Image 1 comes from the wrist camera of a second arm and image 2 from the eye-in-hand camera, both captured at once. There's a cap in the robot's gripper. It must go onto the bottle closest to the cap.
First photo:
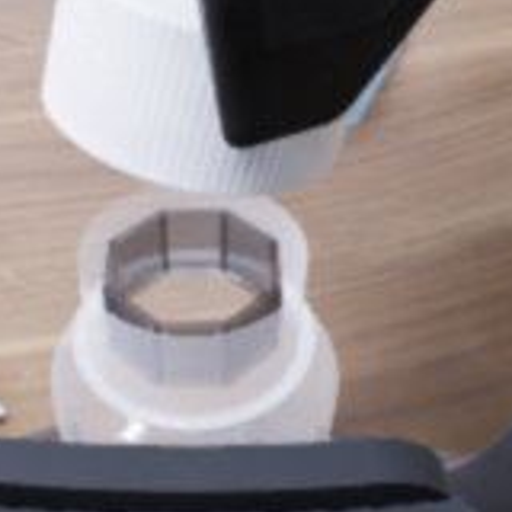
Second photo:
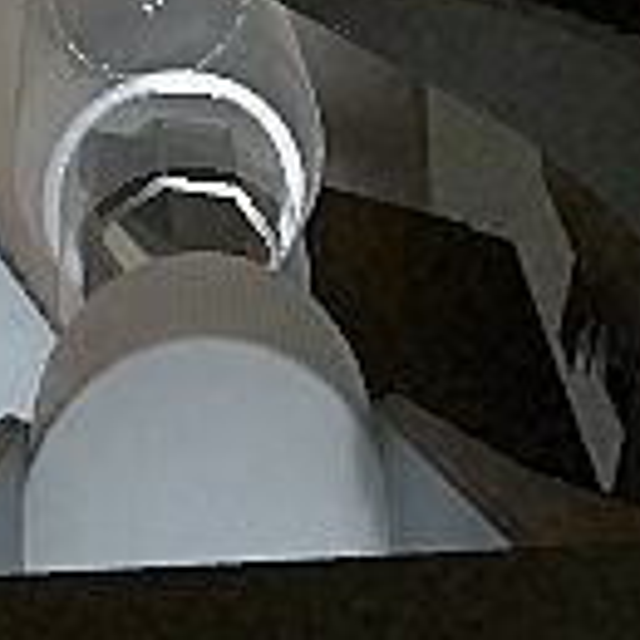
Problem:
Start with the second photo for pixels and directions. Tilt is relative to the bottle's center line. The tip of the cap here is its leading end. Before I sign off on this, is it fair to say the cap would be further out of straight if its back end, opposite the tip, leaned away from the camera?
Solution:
No
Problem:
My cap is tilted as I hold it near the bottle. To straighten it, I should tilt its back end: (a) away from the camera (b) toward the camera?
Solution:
a
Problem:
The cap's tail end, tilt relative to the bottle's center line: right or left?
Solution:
Left
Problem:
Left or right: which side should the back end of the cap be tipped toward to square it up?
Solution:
Right
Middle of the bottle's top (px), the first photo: (192, 263)
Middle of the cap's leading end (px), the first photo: (192, 112)
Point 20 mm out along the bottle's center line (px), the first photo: (191, 148)
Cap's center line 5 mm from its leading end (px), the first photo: (200, 76)
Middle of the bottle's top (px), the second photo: (182, 271)
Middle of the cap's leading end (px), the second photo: (201, 435)
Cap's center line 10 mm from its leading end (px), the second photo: (204, 492)
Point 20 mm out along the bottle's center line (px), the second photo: (196, 396)
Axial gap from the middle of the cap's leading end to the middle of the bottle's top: 25 mm
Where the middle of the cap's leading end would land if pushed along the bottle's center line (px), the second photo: (183, 270)
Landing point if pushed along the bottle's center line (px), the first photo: (193, 263)
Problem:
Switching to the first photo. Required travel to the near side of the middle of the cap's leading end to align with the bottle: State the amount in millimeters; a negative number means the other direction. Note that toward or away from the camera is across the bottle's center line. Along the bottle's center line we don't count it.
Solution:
0
